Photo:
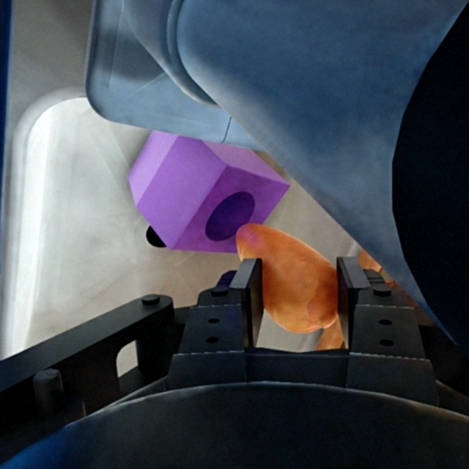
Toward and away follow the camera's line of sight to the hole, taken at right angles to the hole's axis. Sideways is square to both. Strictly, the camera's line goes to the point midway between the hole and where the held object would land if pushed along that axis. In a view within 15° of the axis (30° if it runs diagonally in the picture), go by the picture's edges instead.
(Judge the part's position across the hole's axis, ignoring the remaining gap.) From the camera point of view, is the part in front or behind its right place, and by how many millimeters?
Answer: Behind, 11.2 mm
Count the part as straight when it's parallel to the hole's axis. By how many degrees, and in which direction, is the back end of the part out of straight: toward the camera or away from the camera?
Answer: 8.4°, toward the camera
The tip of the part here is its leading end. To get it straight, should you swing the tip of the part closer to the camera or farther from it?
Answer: closer
